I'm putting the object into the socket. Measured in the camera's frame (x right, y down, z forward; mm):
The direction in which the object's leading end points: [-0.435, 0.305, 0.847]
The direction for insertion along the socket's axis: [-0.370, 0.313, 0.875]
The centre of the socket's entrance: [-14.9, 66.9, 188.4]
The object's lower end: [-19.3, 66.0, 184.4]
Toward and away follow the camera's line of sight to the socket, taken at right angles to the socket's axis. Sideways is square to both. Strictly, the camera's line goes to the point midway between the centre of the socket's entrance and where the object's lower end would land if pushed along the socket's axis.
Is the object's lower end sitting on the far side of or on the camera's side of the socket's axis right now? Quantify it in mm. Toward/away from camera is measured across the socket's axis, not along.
6 mm to the camera's side
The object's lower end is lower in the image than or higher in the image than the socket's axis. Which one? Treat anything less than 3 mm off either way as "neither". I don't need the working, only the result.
neither
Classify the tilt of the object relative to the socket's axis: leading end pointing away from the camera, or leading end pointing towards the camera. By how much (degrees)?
4° towards
